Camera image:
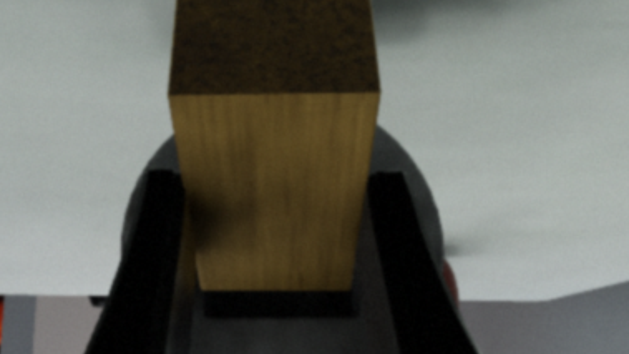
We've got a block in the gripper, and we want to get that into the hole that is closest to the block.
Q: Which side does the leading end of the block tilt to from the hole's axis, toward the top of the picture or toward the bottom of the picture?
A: down
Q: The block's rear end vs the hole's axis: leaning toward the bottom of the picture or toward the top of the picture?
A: up
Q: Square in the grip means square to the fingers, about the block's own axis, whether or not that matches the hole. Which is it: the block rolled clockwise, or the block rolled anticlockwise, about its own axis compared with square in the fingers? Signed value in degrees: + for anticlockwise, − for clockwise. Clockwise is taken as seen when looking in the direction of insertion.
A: -1
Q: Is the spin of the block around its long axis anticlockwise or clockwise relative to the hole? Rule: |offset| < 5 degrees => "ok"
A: ok
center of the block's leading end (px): (274, 228)
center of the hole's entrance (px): (280, 243)
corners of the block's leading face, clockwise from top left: (205, 172), (343, 171), (351, 290), (199, 290)
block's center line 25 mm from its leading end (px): (273, 155)
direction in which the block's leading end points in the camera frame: [0.06, 0.59, 0.80]
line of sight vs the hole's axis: 9 degrees
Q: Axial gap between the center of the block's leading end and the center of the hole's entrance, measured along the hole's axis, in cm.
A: Can't tell exactly from nearly end-on: about 0.30 to 2.10 cm. A look from the side would settle it.
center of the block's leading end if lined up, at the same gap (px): (280, 237)
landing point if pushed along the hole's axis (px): (274, 235)
